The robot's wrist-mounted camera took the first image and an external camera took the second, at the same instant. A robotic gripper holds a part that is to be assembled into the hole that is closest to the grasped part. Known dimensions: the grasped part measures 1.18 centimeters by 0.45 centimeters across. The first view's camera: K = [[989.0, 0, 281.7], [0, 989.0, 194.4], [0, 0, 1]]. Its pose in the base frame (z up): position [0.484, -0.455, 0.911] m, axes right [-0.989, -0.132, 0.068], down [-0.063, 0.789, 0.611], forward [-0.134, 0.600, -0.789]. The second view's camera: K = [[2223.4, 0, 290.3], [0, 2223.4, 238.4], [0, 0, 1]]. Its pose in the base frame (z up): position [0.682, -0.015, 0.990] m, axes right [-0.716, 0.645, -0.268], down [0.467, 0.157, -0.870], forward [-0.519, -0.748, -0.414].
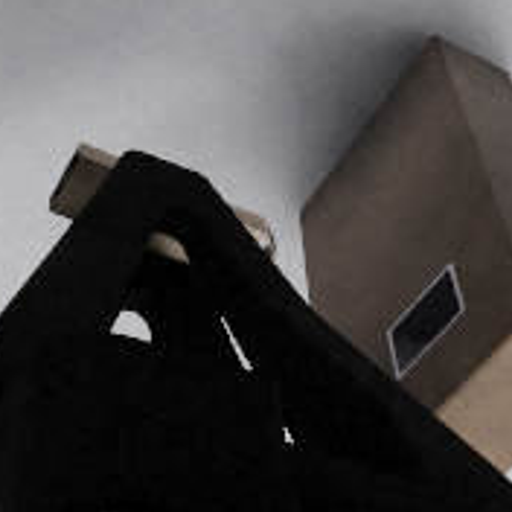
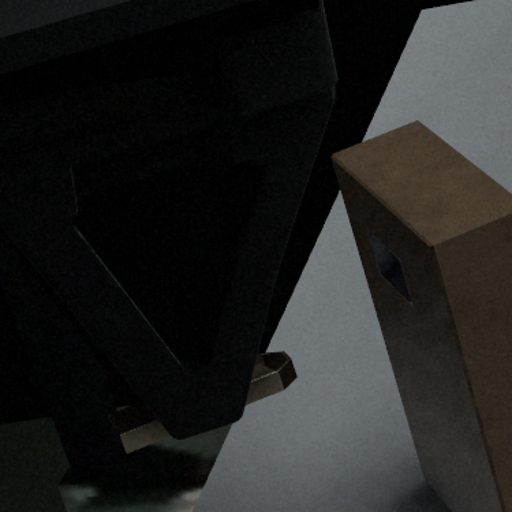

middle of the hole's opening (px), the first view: [424, 321]
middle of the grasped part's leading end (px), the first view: [268, 258]
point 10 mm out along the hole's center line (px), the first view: [375, 302]
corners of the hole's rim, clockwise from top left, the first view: [448, 267], [461, 310], [399, 375], [390, 331]
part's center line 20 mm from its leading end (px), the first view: [164, 216]
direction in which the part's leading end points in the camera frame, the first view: [0.85, 0.37, 0.37]
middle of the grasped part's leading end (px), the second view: [291, 364]
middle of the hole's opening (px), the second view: [389, 267]
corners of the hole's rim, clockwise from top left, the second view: [368, 230], [399, 260], [412, 304], [380, 273]
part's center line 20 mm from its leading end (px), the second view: [198, 401]
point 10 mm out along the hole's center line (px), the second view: [345, 285]
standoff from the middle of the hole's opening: 27 mm
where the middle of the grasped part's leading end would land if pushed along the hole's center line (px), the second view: [411, 313]
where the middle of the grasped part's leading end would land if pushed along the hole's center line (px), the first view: [396, 308]

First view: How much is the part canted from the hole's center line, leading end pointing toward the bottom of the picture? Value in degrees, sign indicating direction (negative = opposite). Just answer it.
0

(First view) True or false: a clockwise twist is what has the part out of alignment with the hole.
False

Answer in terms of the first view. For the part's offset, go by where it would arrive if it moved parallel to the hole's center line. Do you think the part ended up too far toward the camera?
No

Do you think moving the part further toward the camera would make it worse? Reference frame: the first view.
No

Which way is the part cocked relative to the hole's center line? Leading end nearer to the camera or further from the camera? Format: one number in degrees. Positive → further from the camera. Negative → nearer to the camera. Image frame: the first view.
1

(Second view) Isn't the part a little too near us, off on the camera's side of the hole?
Yes
